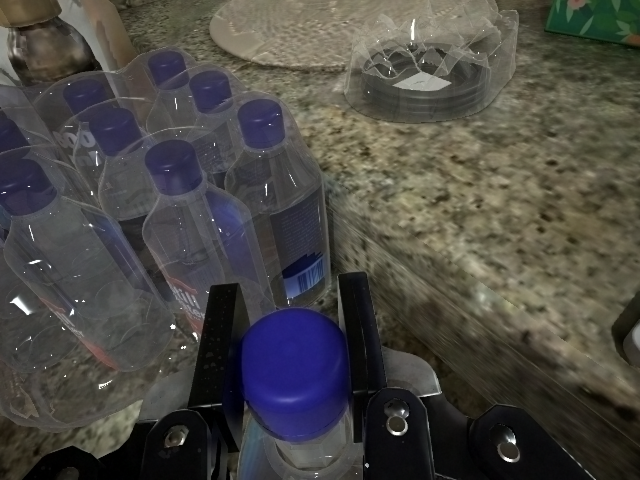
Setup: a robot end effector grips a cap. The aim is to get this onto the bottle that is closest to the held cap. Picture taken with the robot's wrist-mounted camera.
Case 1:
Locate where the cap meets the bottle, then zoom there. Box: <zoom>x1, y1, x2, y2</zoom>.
<zoom>200, 270, 410, 480</zoom>
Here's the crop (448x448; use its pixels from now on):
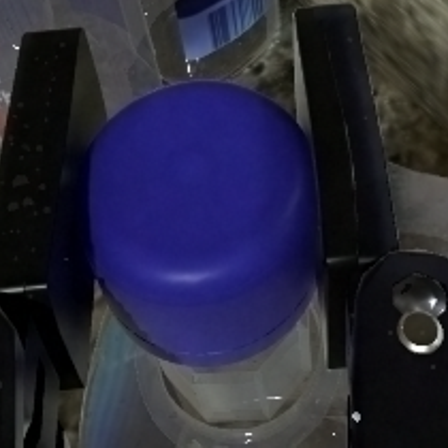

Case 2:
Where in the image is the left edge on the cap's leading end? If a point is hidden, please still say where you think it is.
[102, 284]

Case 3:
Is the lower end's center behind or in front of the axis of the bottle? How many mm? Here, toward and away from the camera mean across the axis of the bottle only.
behind, 2 mm

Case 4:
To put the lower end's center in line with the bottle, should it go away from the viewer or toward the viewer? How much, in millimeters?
toward, 2 mm

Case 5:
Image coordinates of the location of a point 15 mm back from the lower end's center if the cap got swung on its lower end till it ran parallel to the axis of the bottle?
[198, 199]

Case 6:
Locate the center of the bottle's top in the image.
[226, 297]

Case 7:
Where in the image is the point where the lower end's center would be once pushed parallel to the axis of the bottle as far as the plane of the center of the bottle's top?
[220, 288]

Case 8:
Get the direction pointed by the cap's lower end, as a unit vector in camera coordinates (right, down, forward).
[0.08, 0.73, 0.68]

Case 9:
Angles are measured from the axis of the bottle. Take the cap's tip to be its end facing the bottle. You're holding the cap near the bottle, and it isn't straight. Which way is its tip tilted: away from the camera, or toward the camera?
toward

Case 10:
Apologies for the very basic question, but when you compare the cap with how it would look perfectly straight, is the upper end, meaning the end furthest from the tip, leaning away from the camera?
Yes

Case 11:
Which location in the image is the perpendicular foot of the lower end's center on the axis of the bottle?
[217, 262]

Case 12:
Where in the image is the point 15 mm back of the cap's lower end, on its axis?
[197, 192]

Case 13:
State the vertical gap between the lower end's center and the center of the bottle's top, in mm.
12 mm

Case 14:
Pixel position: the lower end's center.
[211, 252]
